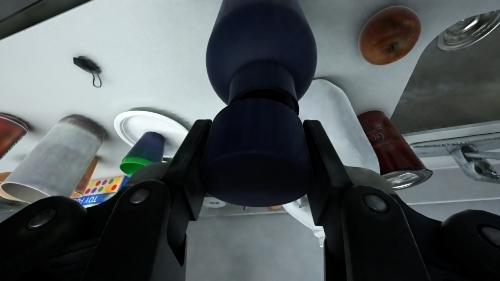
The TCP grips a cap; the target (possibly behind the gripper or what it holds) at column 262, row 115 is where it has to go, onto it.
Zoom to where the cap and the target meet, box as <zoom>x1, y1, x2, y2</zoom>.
<zoom>190, 50, 350, 210</zoom>
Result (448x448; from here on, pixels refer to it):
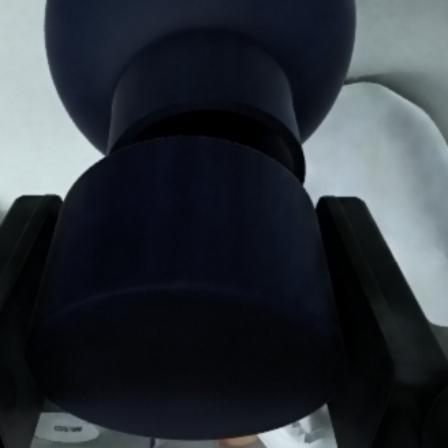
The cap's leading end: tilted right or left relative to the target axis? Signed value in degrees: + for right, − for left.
1
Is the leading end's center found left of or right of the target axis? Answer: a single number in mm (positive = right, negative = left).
-3.3
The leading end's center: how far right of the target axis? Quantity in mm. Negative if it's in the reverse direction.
-3.3
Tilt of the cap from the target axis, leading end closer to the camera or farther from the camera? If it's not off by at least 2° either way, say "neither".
Farther
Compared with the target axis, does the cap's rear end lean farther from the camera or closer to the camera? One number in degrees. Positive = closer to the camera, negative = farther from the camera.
4
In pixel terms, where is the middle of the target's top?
[204, 184]
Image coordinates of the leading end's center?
[186, 239]
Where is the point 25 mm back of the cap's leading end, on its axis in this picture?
[182, 374]
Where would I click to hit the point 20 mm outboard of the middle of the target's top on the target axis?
[207, 273]
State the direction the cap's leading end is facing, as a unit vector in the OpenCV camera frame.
[0.04, -0.75, 0.66]
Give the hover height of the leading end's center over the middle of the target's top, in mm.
12.9 mm
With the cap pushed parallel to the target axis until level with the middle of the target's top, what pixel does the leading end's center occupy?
[185, 184]
